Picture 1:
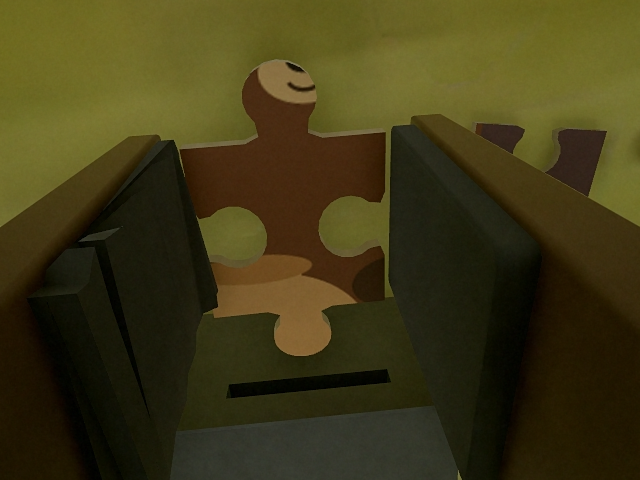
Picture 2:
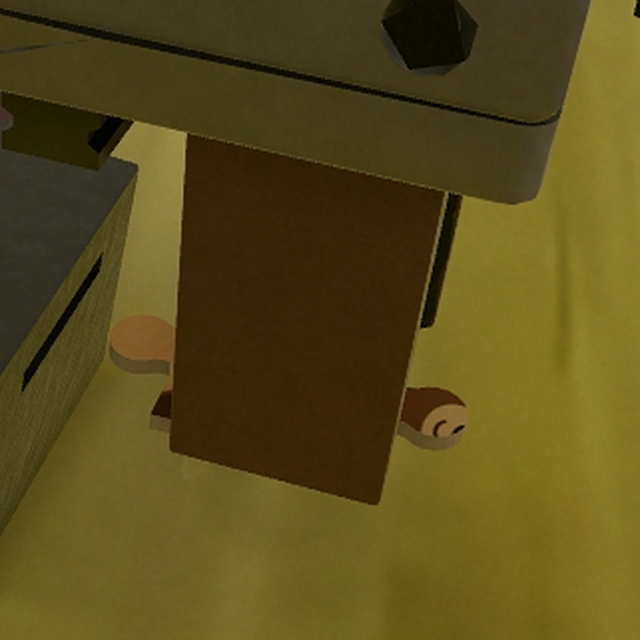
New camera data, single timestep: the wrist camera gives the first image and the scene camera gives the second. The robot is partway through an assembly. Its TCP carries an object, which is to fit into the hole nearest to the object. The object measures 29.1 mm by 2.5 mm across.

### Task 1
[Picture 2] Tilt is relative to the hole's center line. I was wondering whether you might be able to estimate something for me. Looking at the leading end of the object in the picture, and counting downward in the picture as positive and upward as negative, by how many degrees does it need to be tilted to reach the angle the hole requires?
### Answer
-4°

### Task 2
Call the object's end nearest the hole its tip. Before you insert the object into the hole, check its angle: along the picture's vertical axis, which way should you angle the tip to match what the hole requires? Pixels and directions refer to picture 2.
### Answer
Up

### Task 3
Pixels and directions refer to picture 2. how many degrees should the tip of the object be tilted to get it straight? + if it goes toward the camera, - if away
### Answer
+4°

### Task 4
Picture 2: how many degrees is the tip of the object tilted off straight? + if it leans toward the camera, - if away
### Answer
-4°
